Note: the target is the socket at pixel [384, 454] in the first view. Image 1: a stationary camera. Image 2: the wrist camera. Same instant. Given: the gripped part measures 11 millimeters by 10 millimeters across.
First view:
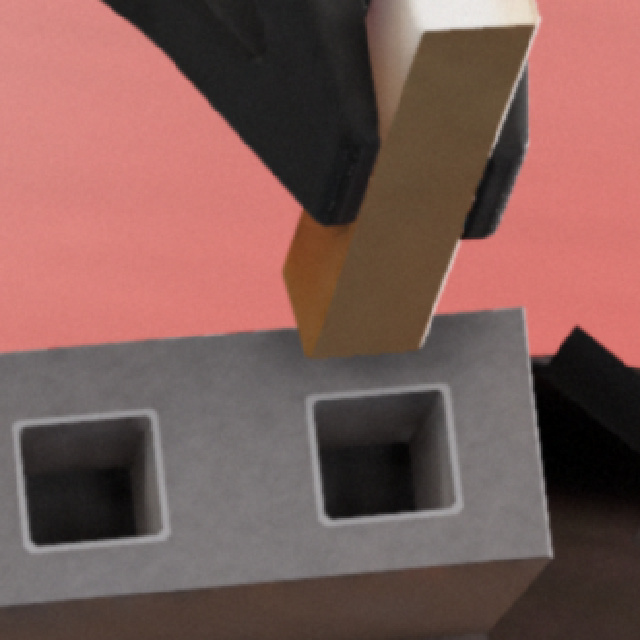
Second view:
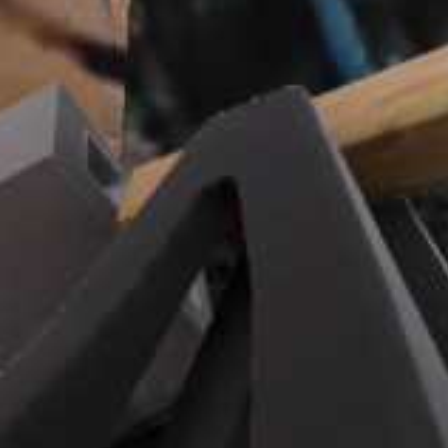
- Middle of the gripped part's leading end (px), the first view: [350, 312]
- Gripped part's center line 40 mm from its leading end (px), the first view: [446, 37]
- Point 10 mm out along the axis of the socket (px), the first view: [396, 436]
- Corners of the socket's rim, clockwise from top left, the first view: [312, 400], [443, 389], [456, 508], [325, 520]
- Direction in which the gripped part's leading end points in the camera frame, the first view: [-0.23, 0.54, 0.81]
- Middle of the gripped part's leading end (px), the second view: [148, 213]
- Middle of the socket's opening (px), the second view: [106, 174]
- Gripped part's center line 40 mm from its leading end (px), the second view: [407, 129]
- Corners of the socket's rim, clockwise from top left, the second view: [86, 131], [124, 179], [126, 217], [85, 167]
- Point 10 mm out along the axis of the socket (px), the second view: [158, 147]
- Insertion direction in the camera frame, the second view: [-0.88, 0.44, 0.18]
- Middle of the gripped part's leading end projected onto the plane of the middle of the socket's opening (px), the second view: [116, 230]
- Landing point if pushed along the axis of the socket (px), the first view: [344, 324]

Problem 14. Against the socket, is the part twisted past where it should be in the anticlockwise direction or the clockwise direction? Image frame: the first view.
anticlockwise

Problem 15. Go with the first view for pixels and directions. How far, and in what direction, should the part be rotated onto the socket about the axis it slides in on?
3 degrees clockwise

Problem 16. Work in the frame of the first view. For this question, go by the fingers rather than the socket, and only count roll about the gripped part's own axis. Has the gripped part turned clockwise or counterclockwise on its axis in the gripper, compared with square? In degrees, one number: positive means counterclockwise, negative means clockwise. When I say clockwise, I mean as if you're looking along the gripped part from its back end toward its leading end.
-2

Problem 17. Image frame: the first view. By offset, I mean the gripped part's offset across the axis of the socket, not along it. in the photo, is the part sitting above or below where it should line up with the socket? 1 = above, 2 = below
1

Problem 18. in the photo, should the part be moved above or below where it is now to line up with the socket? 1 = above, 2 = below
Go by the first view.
2

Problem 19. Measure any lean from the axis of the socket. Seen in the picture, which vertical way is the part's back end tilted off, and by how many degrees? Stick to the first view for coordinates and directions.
Up, 25°

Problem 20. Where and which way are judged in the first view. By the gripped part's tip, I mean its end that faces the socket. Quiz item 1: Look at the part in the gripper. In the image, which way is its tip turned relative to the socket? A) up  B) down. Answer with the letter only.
B

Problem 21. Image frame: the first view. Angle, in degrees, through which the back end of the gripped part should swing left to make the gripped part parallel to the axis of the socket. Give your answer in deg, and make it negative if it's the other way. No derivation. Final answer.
6

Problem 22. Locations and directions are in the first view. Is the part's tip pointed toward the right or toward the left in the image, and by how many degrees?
Toward the left, 6°

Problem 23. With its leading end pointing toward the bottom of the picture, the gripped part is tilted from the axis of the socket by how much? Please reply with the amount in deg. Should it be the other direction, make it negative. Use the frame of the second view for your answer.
-5

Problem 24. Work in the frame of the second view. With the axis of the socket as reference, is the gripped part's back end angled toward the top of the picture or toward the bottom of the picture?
Down
